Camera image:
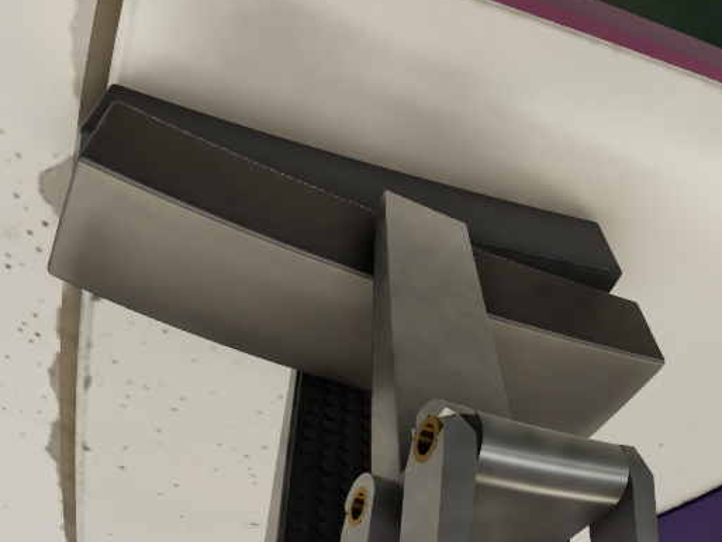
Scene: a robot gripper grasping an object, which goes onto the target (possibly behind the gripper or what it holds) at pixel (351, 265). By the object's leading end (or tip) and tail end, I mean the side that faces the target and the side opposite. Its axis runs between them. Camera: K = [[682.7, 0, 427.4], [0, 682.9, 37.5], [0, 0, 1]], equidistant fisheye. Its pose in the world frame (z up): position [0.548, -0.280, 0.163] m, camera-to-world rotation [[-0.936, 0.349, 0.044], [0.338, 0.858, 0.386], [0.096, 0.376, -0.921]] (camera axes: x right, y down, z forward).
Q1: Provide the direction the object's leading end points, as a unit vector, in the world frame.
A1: [0.00, 0.00, -1.00]
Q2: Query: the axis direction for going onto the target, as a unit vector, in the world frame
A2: [0.00, 0.00, -1.00]
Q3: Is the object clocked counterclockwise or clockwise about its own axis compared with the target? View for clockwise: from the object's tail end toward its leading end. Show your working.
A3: Across its leading end, its midline runs from (94, 156) to (602, 341)
Matched to the target, that would run from (87, 187) to (620, 319)
So it's rolled about 8° clockwise
=> clockwise
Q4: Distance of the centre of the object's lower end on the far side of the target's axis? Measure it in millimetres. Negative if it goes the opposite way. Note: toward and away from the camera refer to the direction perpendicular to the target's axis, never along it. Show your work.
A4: Leading end at (375, 271), target at (351, 265)
Gap along the axis ≈ 4.8 mm
Pushed straight on, it lands at (375, 259)
Its miss has a component of 5.4 px towards the camera
Scale that way ≈ 2.85 px/mm
Offset = 5.4 / 2.85 = 1.9 mm
=> -1.9
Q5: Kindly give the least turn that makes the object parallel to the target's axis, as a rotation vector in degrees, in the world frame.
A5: [0, 0, 0]
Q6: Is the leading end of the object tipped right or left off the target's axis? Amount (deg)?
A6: 0°
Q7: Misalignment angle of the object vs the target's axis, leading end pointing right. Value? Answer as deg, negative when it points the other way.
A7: 0
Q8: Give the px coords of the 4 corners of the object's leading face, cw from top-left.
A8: (114, 96), (639, 300), (567, 378), (77, 209)
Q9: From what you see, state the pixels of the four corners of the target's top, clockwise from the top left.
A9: (78, 124), (626, 272), (569, 354), (65, 231)
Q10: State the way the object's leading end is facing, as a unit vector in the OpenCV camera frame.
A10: [-0.10, -0.38, 0.92]
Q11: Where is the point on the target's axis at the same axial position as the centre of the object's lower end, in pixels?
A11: (351, 277)
